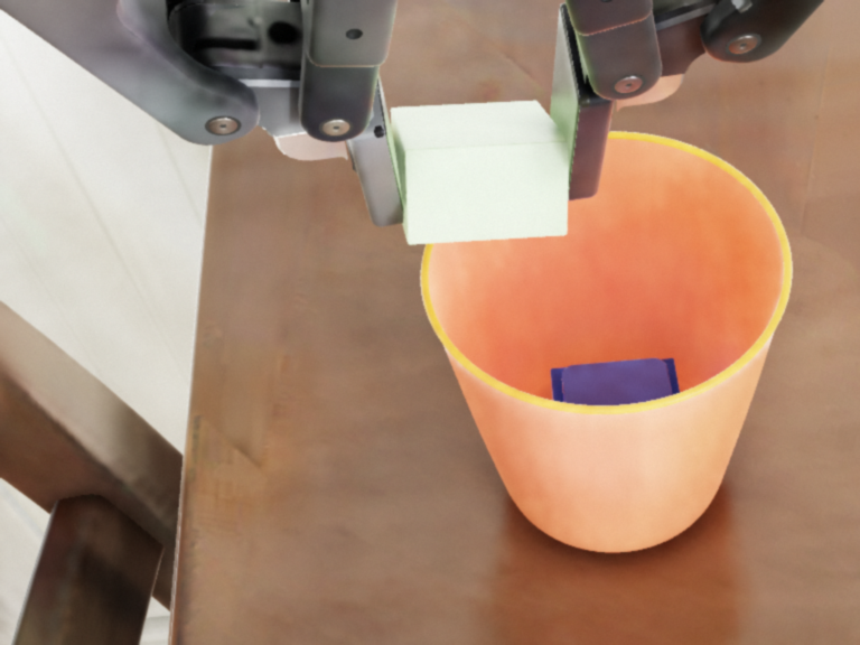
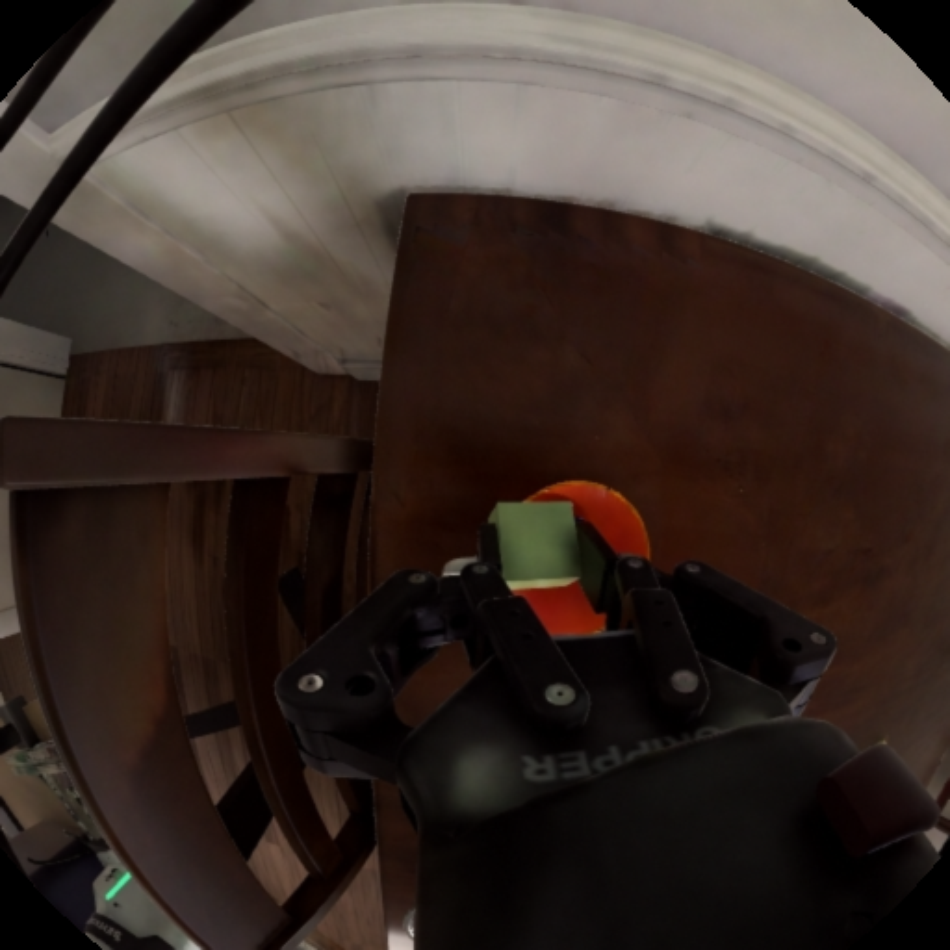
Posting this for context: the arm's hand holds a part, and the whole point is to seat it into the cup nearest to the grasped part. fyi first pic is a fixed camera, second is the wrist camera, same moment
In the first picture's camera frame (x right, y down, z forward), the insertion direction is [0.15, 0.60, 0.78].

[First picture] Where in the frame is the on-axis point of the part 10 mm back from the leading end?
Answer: [475, 167]

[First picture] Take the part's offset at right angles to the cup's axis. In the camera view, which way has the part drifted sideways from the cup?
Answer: To the left

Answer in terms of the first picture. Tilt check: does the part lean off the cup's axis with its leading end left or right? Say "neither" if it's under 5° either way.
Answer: Left

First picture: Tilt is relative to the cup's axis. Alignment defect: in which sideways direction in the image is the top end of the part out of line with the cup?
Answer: Right

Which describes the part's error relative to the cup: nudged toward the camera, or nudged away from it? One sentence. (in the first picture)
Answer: It's nudged away from the camera.

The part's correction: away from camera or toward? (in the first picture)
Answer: Toward the camera.

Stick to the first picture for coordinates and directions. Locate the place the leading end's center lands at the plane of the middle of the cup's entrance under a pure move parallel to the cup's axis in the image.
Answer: [482, 252]

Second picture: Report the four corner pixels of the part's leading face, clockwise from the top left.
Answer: [488, 518], [556, 517], [565, 586], [494, 590]

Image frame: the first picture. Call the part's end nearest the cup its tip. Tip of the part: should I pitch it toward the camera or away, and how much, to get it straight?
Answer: Away, 28°

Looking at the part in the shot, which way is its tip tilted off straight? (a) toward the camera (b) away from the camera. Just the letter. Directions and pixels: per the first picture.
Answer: a

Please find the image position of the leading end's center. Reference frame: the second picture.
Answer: [527, 552]

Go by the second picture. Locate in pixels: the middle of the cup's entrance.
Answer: [574, 562]

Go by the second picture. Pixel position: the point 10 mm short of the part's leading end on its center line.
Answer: [533, 546]

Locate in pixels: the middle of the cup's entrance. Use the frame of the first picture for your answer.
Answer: [601, 259]

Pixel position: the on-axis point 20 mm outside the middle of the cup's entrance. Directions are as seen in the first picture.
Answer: [598, 194]

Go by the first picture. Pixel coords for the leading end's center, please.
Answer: [475, 213]

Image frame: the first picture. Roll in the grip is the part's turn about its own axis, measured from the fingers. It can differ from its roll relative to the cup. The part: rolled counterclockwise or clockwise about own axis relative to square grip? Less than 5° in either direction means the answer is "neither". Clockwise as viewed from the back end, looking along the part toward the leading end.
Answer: neither

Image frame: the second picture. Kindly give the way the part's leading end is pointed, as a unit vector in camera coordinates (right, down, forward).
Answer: [-0.16, 0.43, 0.89]

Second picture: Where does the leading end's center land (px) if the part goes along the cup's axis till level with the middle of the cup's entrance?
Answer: [524, 546]

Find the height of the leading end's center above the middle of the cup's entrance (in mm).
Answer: 12.4
